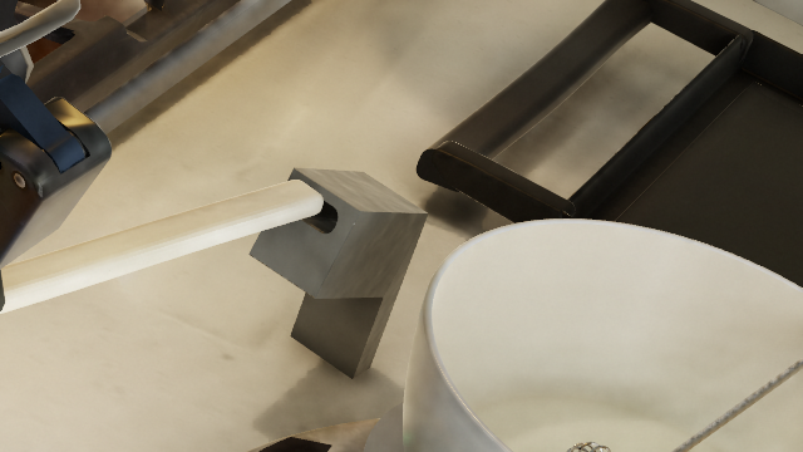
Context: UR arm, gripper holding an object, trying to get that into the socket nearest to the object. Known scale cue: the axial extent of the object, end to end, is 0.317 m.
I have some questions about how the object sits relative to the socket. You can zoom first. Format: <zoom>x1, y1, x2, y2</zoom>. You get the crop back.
<zoom>200, 120, 350, 270</zoom>
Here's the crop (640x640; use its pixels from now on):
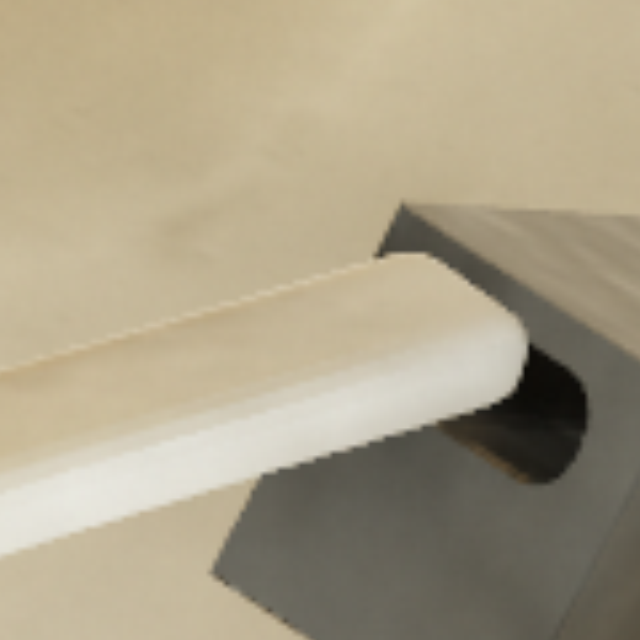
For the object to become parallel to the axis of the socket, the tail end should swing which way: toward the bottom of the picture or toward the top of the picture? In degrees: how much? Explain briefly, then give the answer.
Leading end at [473, 319]
50 mm back along its center line: [57, 455]
If it were straight, that would be at [184, 306]
The difference has a component of 153.6 px toward the bottom of the picture
At about 13.12 px/mm, that's 153.6 / 13.12 = 11.7 mm
Its tail end leans asin(11.7 / 50) = 14° that way, so its leading end points toward the top of the picture
Answer: up, 14°
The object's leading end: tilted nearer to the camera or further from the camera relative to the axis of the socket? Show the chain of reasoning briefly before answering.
Leading end at [473, 319]
50 mm back along its center line: [57, 455]
If it were straight, that would be at [184, 306]
The difference has a component of 139.4 px further from the camera
At about 11.52 px/mm, that's 139.4 / 11.52 = 12.1 mm
Its tail end leans asin(12.1 / 50) = 14° that way, so its leading end points nearer to the camera
Answer: nearer
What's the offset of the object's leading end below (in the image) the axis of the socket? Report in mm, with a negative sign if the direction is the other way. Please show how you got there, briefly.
Leading end at [473, 319], socket at [500, 397]
Gap along the axis ≈ 4.8 mm
Pushed straight in, it lands at [500, 320]
Its miss has a component of 77.0 px toward the top of the picture
Scale that way ≈ 12.56 px/mm
Offset = 77.0 / 12.56 = 6.1 mm
Answer: -6.1
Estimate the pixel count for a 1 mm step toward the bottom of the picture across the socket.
12.6
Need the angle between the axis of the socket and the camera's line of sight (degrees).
26°
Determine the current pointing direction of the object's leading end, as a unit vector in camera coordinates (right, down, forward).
[0.62, -0.22, 0.75]
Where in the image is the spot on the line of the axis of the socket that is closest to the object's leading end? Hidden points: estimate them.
[474, 396]
